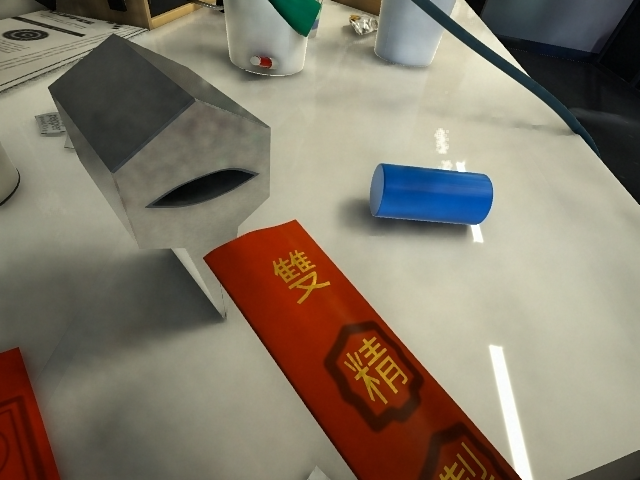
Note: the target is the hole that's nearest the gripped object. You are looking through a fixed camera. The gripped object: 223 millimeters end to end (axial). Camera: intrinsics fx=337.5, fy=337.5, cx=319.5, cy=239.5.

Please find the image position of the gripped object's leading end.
[252, 234]
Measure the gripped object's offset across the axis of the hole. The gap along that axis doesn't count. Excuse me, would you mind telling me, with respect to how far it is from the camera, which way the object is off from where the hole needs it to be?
Too far from the camera
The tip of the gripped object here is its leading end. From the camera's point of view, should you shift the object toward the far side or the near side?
The near side
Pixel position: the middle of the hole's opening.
[208, 187]
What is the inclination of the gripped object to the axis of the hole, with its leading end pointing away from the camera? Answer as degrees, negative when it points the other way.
-10
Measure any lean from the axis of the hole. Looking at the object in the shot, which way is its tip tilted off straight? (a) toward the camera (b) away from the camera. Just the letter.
a
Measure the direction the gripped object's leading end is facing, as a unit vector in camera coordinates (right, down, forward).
[-0.62, -0.71, 0.32]
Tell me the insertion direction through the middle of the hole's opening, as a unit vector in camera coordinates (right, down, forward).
[-0.66, -0.58, 0.48]
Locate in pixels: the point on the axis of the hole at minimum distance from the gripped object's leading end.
[246, 226]
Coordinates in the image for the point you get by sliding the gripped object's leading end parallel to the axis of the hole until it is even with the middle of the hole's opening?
[214, 196]
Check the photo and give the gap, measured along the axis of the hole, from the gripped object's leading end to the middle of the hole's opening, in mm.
18.5 mm
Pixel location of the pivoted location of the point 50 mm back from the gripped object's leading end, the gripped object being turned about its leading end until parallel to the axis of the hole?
[408, 395]
